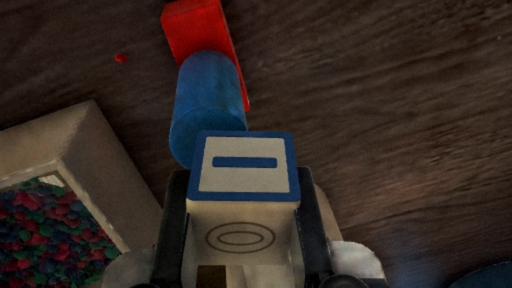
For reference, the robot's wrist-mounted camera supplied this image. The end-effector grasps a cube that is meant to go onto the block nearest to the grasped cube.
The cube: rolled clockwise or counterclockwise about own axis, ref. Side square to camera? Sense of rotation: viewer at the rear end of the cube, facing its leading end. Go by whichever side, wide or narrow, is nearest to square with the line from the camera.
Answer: Clockwise
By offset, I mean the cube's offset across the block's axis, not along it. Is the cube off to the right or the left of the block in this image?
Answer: The right
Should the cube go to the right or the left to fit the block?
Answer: It should go to the left.
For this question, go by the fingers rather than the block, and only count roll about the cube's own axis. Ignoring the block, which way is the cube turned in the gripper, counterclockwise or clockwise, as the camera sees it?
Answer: It's turned clockwise in the gripper.
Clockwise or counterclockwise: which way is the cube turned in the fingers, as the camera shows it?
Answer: clockwise
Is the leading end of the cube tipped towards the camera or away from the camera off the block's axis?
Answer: Towards
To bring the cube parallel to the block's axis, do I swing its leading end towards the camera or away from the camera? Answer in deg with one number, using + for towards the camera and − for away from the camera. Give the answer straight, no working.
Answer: -6.8
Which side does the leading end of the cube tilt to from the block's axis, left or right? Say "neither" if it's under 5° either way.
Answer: neither
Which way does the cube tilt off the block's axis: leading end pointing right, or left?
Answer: Right
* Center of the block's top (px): [209, 143]
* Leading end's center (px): [242, 166]
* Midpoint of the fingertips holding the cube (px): [240, 187]
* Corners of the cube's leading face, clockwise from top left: [197, 128], [292, 132], [280, 198], [198, 196]
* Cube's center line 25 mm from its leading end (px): [243, 225]
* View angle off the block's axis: 32.8°
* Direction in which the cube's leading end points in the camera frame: [-0.04, -0.64, 0.77]
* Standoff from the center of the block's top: 15.4 mm
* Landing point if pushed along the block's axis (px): [239, 141]
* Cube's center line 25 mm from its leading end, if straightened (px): [249, 218]
